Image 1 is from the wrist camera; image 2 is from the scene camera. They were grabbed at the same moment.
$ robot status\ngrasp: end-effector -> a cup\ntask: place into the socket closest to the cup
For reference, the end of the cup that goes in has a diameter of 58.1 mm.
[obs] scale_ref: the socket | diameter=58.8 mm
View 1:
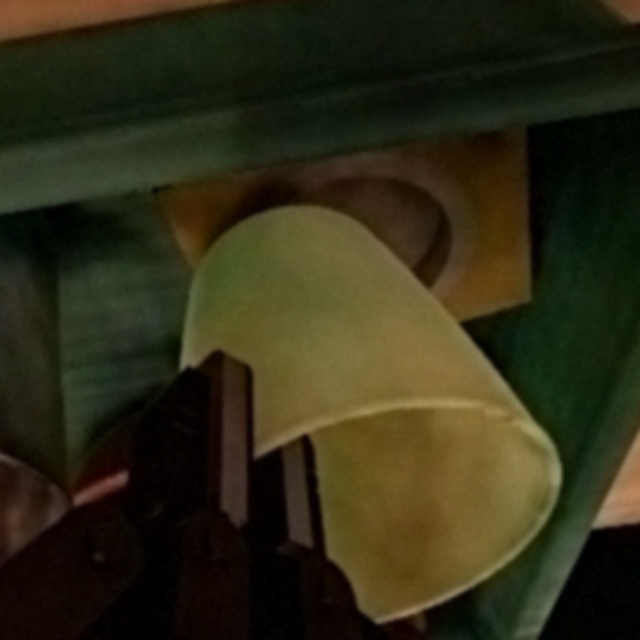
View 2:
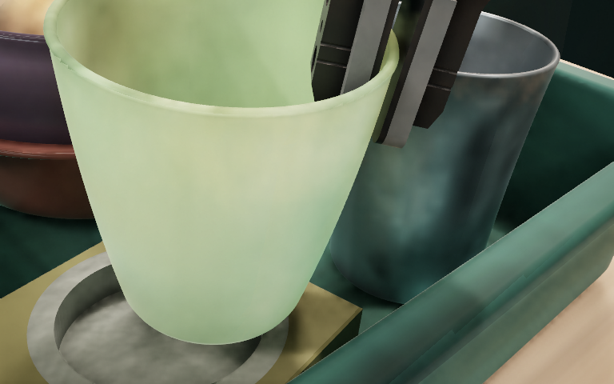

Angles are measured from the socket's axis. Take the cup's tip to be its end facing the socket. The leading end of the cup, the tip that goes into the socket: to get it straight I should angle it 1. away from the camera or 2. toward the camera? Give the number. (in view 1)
2
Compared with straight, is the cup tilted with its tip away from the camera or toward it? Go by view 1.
It's tilted with its tip away from the camera.
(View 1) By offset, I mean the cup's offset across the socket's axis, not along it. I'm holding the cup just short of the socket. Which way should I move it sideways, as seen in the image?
Right.
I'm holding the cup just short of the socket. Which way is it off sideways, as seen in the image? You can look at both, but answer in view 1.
Left.
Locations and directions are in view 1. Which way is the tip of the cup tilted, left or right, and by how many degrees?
Left, 4 degrees
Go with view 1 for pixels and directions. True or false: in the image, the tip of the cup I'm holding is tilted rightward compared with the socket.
False
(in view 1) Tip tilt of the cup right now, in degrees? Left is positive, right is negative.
+4°
